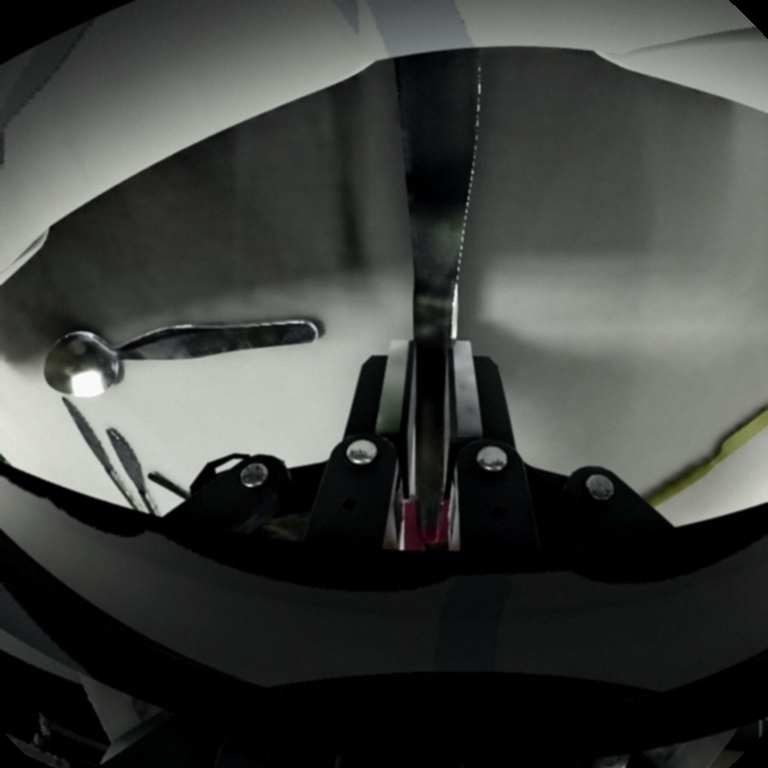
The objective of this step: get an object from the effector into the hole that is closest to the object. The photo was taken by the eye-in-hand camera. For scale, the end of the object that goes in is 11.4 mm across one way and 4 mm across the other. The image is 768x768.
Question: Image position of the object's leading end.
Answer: (428, 538)
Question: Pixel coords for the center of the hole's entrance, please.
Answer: (438, 549)
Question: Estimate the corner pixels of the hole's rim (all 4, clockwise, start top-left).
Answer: (422, 543), (454, 540), (455, 556), (422, 559)
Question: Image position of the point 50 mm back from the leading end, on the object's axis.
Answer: (432, 474)
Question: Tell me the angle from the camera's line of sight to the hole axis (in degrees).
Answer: 22.0°
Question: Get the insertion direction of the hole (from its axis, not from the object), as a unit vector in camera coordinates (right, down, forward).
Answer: [0.21, 0.74, 0.64]
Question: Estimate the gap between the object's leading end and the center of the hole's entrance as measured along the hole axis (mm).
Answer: 9.6 mm
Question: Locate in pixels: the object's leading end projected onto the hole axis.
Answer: (437, 542)
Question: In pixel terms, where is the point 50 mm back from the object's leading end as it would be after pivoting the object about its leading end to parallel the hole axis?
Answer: (413, 483)
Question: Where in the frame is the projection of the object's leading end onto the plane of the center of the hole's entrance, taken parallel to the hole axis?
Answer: (430, 545)
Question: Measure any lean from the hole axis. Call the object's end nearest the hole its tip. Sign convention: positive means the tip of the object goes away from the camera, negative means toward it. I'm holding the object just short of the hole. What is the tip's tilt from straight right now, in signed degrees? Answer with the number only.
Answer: -2.8
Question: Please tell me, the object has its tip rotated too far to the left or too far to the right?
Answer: Too far to the left.
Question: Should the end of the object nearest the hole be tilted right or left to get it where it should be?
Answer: right
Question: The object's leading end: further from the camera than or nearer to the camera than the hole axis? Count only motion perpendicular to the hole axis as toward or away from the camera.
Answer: further
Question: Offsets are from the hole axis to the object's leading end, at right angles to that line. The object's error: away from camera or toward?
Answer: Away from the camera.
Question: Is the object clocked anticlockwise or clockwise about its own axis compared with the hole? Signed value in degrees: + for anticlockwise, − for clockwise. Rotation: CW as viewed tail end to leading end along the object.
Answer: -23.1
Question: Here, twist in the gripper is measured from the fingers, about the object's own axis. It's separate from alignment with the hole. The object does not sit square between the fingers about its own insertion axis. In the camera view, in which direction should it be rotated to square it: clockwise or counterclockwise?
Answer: Counterclockwise
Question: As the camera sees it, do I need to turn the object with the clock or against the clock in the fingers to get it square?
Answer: against
